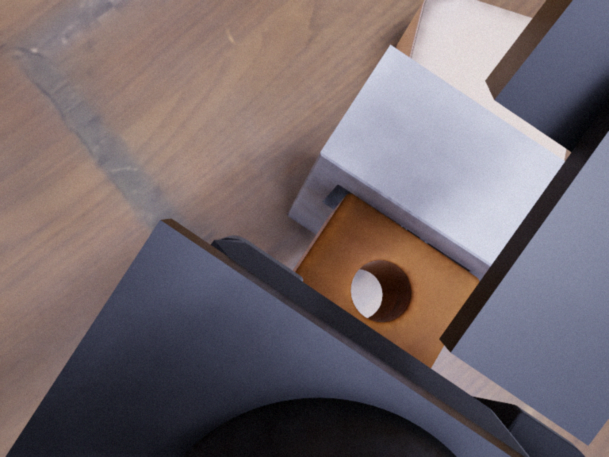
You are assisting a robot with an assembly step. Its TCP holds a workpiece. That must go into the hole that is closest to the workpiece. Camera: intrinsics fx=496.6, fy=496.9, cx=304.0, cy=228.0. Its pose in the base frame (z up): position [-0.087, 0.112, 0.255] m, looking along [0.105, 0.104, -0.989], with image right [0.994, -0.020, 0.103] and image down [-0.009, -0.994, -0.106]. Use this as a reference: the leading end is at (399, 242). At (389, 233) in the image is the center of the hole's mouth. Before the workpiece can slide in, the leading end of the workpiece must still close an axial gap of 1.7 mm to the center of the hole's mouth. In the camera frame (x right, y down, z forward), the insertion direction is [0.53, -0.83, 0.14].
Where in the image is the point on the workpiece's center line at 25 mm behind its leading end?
(364, 299)
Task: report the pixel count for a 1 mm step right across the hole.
2.7
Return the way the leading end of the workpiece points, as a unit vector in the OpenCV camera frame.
[0.55, -0.81, 0.19]
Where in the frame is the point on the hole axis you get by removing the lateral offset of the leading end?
(387, 237)
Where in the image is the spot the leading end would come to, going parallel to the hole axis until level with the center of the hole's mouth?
(401, 238)
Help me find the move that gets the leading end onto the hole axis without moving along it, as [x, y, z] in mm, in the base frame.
[-3.7, 2.4, -3.3]
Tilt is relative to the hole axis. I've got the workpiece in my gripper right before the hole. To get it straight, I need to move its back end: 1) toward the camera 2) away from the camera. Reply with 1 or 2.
2
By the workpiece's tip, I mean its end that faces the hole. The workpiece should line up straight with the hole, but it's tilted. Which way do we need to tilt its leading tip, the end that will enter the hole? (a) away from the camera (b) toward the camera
b
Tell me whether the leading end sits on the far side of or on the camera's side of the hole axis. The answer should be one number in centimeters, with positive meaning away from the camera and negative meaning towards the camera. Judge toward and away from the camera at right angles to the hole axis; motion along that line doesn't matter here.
-0.24
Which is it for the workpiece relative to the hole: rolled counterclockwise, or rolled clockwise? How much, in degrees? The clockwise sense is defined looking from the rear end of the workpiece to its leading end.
Counterclockwise, 2 deg
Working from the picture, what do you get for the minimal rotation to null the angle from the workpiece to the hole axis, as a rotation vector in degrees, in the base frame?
[2, -2, 1]
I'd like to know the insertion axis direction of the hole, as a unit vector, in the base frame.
[0.55, 0.83, 0.00]
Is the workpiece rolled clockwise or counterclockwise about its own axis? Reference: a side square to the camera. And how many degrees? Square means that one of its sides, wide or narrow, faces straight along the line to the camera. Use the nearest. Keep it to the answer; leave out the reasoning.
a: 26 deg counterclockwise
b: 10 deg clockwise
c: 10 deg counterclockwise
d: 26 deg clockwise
b
